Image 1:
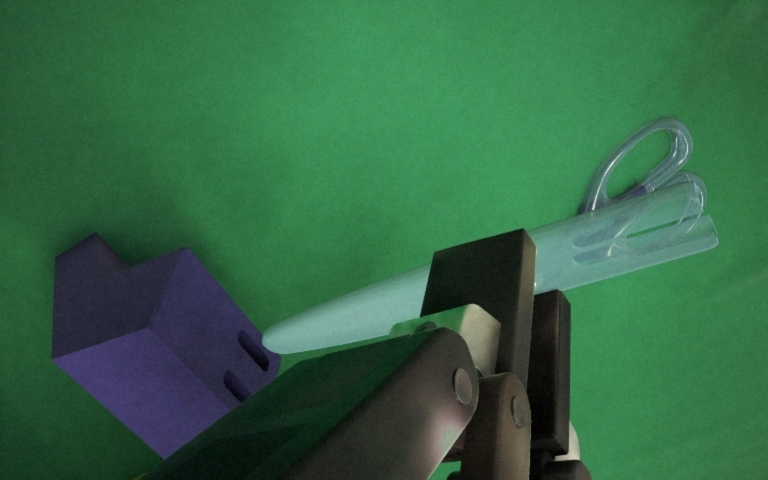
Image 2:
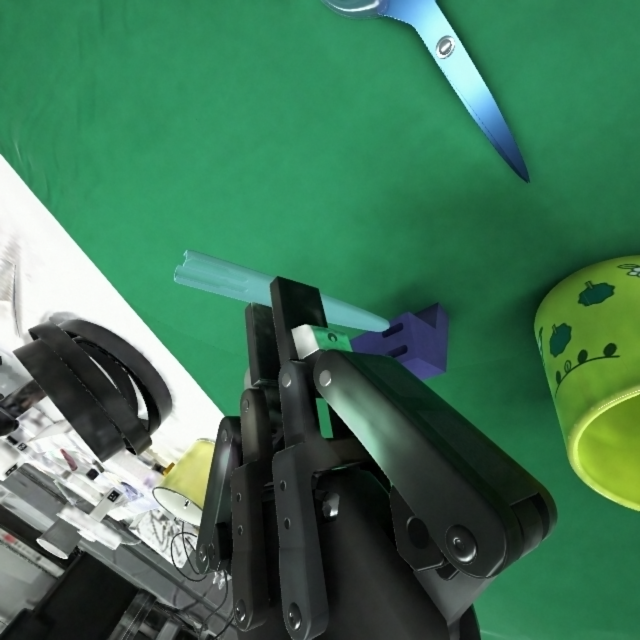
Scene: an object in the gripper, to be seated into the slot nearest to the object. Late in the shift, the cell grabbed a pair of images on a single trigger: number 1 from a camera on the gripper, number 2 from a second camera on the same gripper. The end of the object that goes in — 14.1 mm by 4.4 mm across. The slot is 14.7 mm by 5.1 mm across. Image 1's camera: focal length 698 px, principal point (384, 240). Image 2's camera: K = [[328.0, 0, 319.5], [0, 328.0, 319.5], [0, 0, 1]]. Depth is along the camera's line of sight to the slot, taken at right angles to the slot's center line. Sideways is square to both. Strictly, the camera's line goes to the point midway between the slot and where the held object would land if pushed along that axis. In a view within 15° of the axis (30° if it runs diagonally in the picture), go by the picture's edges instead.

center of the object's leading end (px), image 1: (265, 344)
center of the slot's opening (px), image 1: (253, 350)
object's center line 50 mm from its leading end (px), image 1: (422, 297)
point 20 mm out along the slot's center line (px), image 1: (316, 331)
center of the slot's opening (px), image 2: (392, 330)
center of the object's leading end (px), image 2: (387, 327)
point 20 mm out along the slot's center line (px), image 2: (370, 318)
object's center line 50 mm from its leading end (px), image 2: (318, 306)
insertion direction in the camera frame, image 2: [0.73, 0.35, 0.59]
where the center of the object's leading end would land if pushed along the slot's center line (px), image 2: (391, 329)
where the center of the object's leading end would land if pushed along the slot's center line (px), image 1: (253, 347)
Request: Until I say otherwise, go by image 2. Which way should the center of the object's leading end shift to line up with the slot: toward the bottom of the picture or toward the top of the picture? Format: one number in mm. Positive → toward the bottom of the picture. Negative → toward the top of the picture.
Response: 0.0
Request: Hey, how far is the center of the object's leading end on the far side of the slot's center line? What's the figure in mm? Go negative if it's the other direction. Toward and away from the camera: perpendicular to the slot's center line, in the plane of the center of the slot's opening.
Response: 0.8
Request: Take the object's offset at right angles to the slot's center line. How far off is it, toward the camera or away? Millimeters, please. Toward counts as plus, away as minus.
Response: -0.8 mm
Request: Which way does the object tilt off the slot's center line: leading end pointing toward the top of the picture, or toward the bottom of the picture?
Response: up
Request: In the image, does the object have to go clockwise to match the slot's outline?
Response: Yes.
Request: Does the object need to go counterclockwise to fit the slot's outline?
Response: No
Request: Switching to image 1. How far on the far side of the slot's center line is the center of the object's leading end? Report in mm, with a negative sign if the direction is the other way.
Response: 0.1
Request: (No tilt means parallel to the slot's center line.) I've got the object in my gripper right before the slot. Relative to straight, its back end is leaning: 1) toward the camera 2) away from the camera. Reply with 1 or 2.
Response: 1
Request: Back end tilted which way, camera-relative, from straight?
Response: Toward the camera.
